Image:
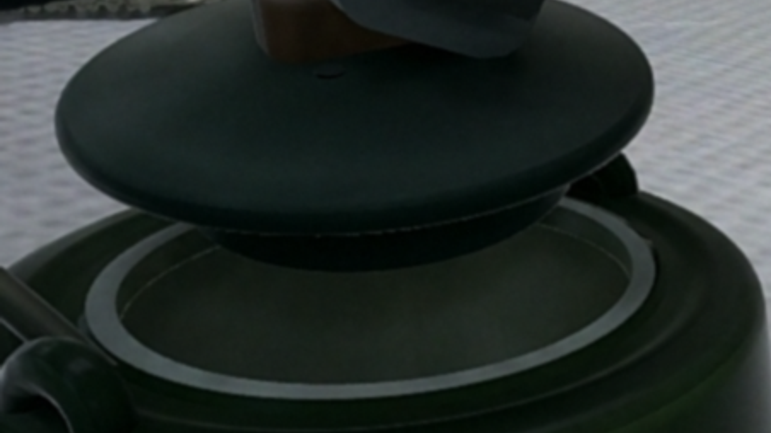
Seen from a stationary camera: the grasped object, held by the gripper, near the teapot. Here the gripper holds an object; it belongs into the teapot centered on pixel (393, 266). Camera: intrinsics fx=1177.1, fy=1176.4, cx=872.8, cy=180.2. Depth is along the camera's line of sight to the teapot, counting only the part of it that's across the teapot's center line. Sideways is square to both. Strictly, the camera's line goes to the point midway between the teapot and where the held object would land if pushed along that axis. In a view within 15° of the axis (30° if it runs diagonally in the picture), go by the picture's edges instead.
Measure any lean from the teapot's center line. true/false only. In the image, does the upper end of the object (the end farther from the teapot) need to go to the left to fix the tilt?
false
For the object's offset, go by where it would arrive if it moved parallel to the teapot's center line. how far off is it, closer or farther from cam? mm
farther, 7.7 mm
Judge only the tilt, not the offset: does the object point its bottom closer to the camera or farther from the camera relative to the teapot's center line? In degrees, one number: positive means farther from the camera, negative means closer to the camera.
9
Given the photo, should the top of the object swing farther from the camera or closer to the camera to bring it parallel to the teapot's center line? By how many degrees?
9° farther
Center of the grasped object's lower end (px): x=389, y=175
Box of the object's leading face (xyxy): [186, 98, 573, 274]
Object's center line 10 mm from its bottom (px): x=380, y=98
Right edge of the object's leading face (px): x=571, y=158
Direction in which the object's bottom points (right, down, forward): [-0.09, 0.87, 0.48]
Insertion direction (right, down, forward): [-0.09, 0.94, 0.33]
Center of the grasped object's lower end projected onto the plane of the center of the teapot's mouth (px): x=393, y=240
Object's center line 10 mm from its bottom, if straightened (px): x=385, y=93
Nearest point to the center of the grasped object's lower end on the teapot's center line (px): x=389, y=197
